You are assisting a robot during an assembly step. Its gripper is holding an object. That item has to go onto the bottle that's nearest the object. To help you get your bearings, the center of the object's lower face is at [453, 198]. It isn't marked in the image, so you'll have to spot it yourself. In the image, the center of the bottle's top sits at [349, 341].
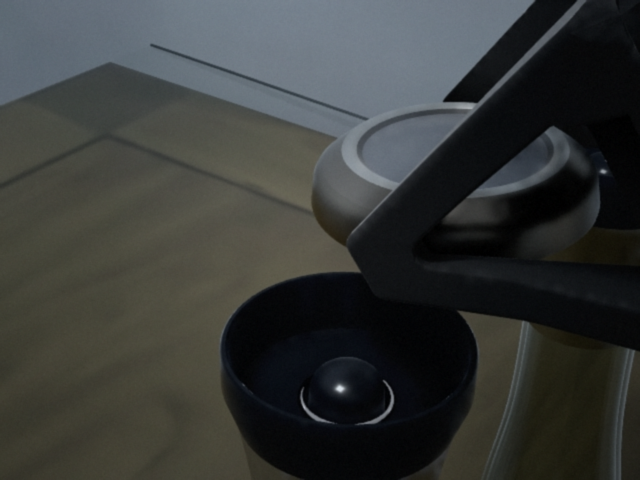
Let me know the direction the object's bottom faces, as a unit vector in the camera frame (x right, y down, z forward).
[0.05, 0.87, 0.49]
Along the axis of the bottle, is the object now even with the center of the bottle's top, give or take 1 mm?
No
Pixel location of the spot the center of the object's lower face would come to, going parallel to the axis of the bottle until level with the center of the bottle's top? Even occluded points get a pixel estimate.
[442, 308]
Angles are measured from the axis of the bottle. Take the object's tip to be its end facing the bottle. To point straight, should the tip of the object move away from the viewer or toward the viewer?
away
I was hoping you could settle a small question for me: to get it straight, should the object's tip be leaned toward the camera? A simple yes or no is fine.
No
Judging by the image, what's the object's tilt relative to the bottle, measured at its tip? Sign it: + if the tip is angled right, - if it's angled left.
4.2°
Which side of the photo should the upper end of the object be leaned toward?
The right.
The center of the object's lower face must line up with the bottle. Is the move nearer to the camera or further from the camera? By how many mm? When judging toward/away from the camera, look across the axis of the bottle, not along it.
15.9 mm nearer
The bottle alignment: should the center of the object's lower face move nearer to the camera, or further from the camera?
Nearer
